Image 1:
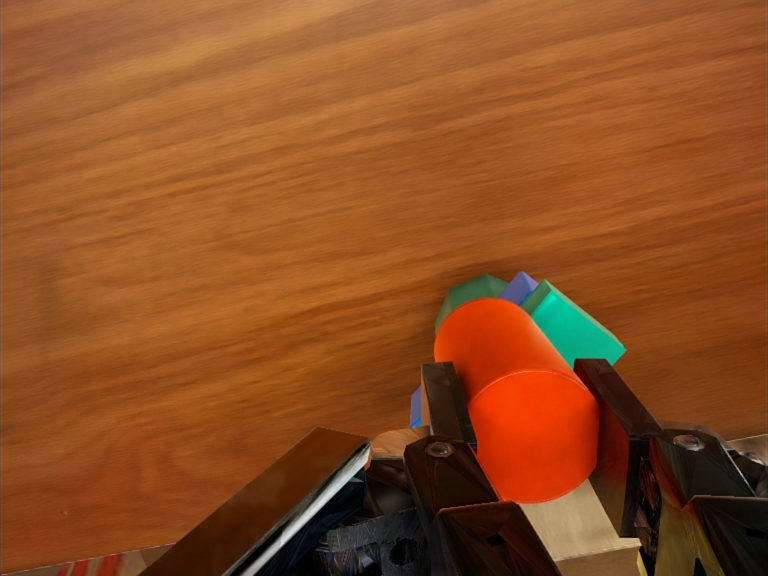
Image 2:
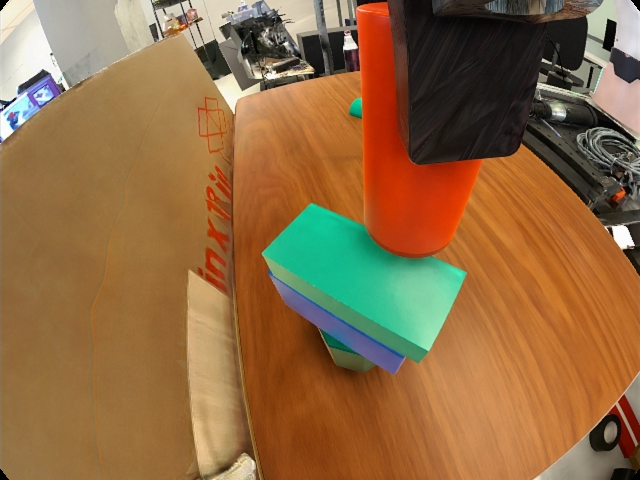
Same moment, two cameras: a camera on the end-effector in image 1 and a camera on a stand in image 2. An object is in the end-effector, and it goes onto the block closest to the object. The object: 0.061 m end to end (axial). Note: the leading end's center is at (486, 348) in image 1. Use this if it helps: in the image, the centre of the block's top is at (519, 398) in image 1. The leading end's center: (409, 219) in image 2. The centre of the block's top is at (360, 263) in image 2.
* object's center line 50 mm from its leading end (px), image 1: (520, 418)
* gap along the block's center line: 5.9 mm
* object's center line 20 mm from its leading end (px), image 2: (418, 170)
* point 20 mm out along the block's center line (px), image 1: (529, 426)
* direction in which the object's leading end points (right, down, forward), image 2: [0.12, 0.58, 0.80]
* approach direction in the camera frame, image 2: [0.14, 0.63, 0.77]
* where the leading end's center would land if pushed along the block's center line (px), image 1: (485, 341)
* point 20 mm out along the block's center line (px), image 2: (358, 218)
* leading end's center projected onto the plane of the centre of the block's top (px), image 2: (407, 231)
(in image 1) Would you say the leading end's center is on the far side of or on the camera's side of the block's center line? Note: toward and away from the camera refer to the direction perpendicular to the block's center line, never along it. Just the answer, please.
camera's side
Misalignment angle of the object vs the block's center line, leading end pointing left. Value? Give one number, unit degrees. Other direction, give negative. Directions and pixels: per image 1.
3
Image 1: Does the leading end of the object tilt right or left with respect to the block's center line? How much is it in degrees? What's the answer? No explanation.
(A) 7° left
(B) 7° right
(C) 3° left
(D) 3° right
C
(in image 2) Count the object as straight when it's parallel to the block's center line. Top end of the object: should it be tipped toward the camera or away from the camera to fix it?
away
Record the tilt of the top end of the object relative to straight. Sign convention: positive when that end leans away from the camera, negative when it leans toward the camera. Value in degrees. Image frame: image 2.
-3°
